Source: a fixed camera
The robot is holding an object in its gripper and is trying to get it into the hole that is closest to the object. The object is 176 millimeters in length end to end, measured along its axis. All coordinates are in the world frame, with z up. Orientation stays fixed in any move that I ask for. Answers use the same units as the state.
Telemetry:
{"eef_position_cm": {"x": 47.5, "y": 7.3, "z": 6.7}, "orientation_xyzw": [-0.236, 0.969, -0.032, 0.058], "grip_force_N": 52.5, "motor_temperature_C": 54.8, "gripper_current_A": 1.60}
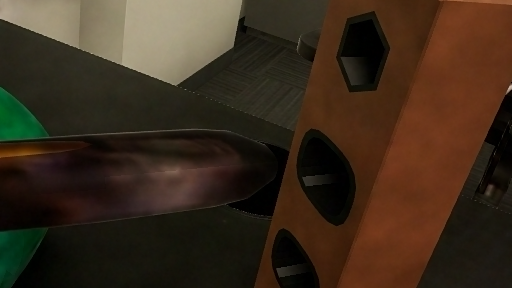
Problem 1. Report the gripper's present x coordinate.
47.5
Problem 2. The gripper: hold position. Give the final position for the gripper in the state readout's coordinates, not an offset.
{"x": 47.5, "y": 7.3, "z": 6.7}
